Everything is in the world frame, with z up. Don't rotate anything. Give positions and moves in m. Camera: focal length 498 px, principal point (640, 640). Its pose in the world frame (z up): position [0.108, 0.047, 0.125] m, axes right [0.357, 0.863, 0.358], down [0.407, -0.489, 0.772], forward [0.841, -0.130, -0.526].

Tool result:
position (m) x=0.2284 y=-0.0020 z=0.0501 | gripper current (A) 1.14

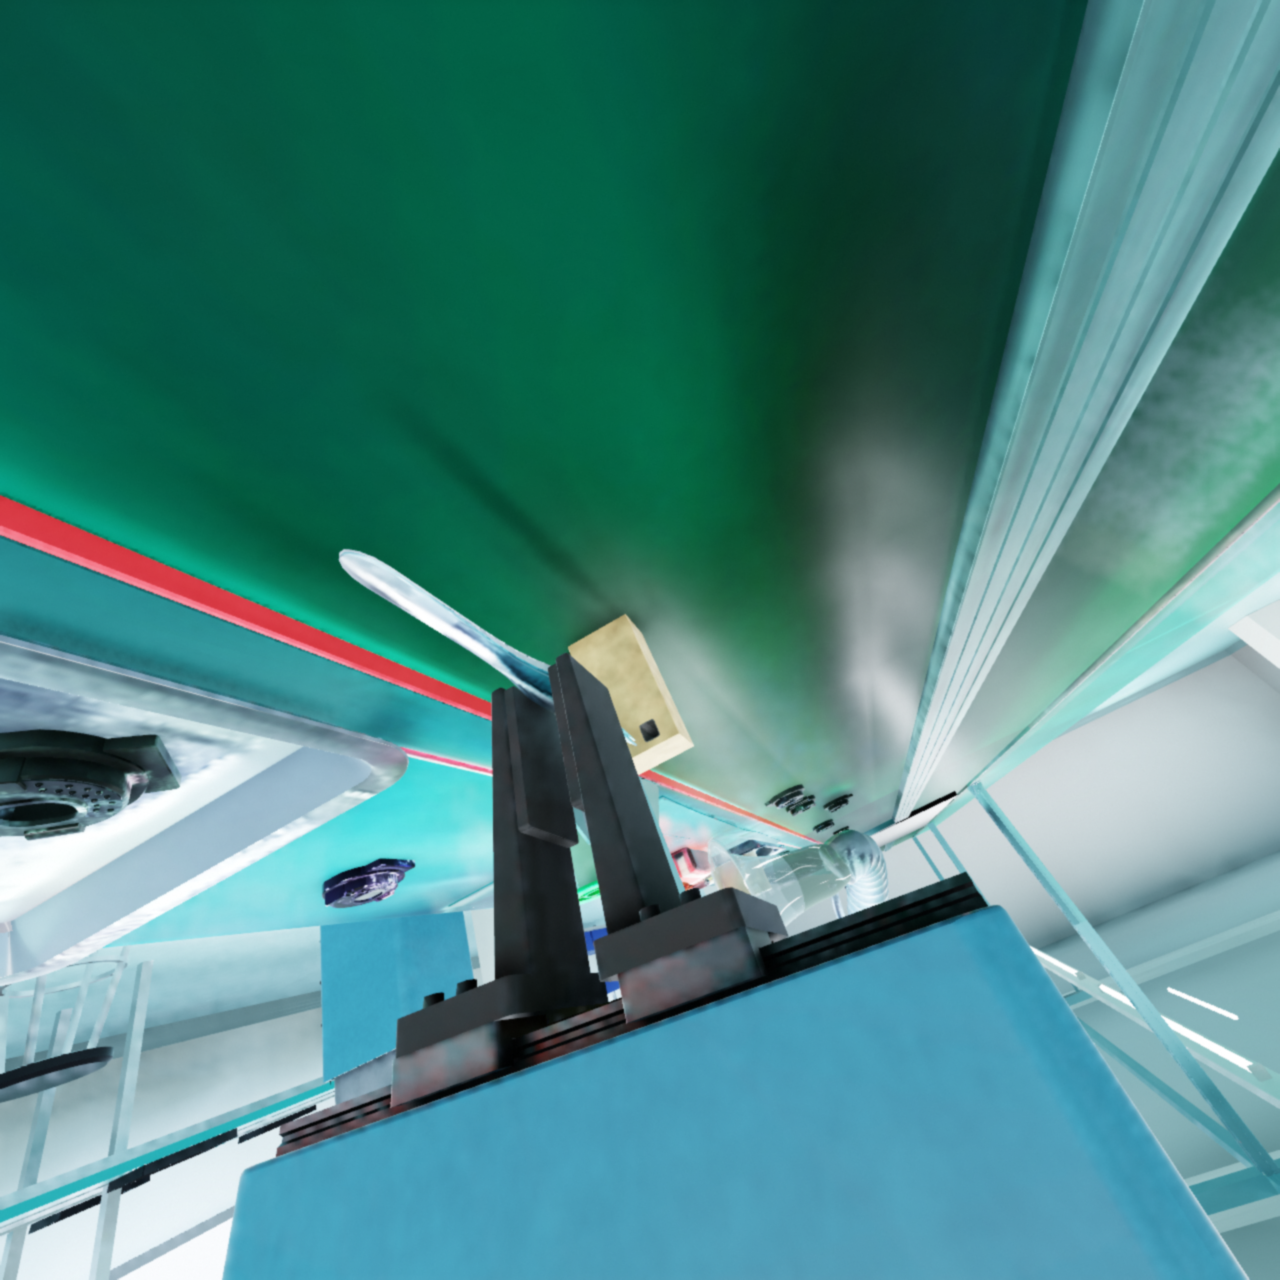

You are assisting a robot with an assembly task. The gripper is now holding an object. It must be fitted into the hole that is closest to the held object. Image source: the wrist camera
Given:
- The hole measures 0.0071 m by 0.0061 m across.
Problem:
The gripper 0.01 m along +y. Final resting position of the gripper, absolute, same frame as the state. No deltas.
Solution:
x=0.2284 y=0.0080 z=0.0501

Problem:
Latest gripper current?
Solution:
1.14 A

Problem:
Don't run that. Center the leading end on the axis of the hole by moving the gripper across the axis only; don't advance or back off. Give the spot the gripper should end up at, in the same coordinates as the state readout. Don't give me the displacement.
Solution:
x=0.2284 y=0.0046 z=0.0478
